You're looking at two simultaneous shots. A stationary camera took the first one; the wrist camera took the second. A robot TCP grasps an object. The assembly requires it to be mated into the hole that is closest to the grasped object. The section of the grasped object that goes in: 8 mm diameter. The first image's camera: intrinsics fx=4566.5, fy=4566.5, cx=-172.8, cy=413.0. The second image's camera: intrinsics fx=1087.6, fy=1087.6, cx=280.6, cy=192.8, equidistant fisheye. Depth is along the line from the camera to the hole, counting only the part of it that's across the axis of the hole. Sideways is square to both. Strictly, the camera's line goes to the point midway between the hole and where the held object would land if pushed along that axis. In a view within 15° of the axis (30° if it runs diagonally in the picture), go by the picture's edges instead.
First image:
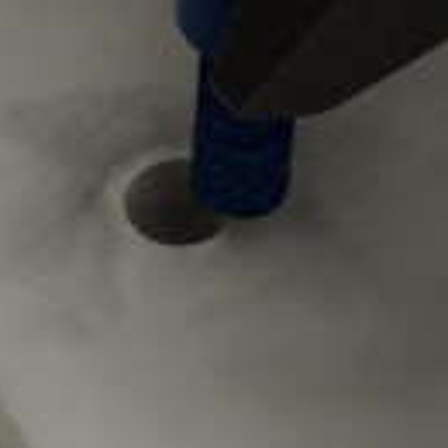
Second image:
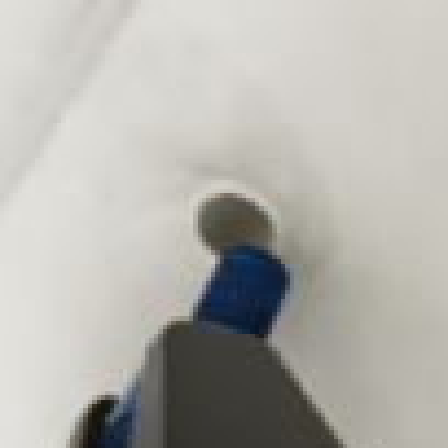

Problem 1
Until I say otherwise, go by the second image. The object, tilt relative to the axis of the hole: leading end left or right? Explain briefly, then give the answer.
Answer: Leading end at (253, 274)
10 mm back along its center line: (226, 334)
If it were straight, that would be at (218, 330)
The difference has a component of 8.2 px right
At about 9.99 px/mm, that's 8.2 / 9.99 = 0.8 mm
Its rear end leans asin(0.8 / 10) = 5° that way, so its leading end points left
Answer: left

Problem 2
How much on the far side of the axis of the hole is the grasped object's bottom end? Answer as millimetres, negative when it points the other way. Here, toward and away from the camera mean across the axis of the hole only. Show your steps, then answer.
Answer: The second image: leading end at (253, 274), hole at (235, 230)
The first image: leading end at (238, 185), hole at (179, 201)
Let g be the gap along the axis, d the offset away from the second image's camera, and s the offset to the right in the second image
s ≈ 4.2 mm
In the second image it looks 2.8 mm out along the axis: 0.64 g + 0.76 d - 0.02 s = 2.8
In the first image it looks 1.2 mm out along the axis: 0.62 g - 0.63 d + 0.46 s = 1.2
Solving: g = 1.4 mm, d = 2.6 mm
Answer: 2.6
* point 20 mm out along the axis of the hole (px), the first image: (177, 42)
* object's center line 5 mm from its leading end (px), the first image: (242, 144)
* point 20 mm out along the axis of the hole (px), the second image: (157, 345)
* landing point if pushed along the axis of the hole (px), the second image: (258, 266)
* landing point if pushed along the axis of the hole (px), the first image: (238, 196)

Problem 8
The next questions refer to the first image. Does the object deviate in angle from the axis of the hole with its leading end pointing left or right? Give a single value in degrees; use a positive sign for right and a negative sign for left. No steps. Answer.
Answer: -3
